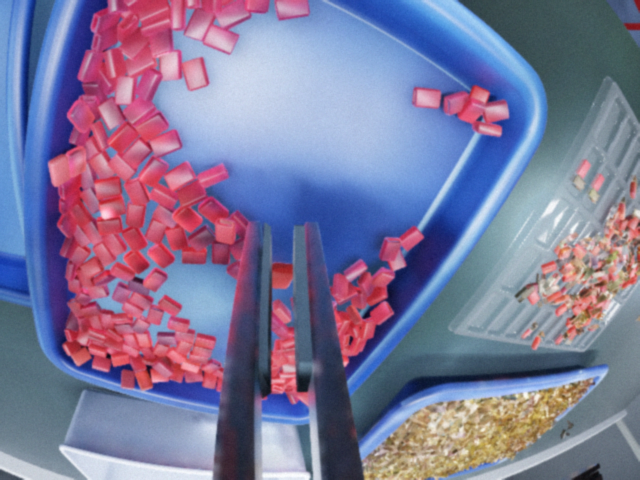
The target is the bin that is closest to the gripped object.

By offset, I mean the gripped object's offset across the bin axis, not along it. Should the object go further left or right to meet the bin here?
left
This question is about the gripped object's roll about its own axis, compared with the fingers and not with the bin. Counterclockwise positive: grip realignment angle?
+13°
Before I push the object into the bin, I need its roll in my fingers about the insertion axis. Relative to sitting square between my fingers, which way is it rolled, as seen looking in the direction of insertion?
Clockwise
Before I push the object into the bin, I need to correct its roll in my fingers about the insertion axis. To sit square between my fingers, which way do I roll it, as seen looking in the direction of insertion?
Counterclockwise
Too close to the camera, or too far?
Too close.
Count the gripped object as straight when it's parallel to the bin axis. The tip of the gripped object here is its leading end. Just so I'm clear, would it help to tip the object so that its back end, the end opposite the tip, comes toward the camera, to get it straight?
Yes
